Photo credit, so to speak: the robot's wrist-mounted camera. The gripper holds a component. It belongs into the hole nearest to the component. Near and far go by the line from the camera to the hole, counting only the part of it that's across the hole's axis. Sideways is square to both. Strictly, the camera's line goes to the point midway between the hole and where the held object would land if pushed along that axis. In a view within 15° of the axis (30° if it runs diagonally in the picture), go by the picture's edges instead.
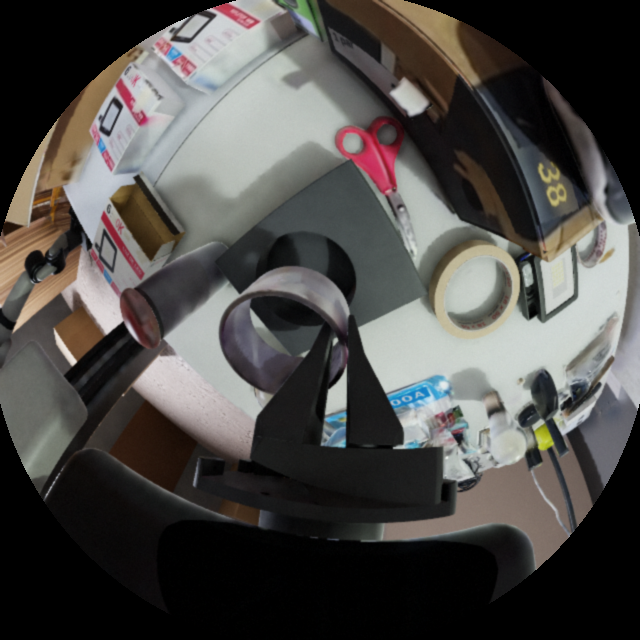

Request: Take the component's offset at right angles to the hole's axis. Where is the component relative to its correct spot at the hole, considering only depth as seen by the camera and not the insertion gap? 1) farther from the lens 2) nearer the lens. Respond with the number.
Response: 1
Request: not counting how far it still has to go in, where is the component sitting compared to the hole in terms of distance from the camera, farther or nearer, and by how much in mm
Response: farther, 18 mm
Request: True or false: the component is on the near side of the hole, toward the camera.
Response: False
